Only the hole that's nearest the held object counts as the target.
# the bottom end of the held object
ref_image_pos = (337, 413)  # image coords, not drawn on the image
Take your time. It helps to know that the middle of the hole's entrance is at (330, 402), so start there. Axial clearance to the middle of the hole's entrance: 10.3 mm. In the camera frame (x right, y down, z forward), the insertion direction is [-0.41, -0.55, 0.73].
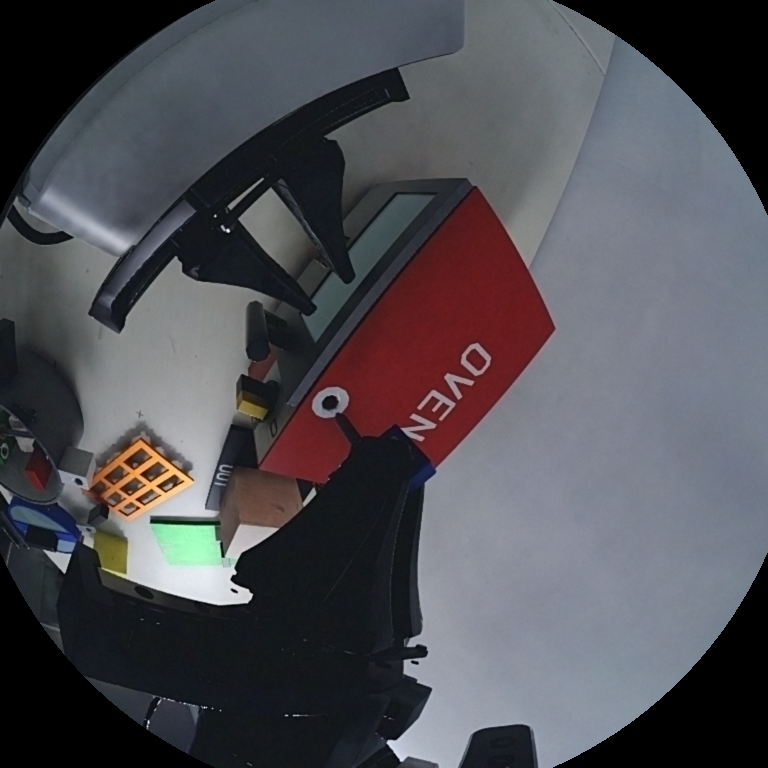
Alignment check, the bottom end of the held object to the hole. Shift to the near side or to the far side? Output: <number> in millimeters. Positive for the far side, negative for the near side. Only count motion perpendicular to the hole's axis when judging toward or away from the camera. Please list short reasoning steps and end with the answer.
Leading end at (337, 413), hole at (330, 402)
Gap along the axis ≈ 10.3 mm
Pushed straight in, it lands at (331, 401)
Its miss has a component of 0.8 px to the near side
Scale that way ≈ 1.44 px/mm
Offset = 0.8 / 1.44 = 0.6 mm
Final answer: 0.6
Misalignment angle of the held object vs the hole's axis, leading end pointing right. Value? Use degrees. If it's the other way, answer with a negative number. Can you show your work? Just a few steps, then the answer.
Leading end at (337, 413)
20 mm back along its center line: (354, 438)
If it were straight, that would be at (350, 441)
The difference has a component of 4.7 px right
At about 2.2 px/mm, that's 4.7 / 2.2 = 2.1 mm
Its tail end leans asin(2.1 / 20) = 6° that way, so its leading end points left
Final answer: -6
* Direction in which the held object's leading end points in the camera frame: [-0.50, -0.47, 0.73]
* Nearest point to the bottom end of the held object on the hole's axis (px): (336, 415)
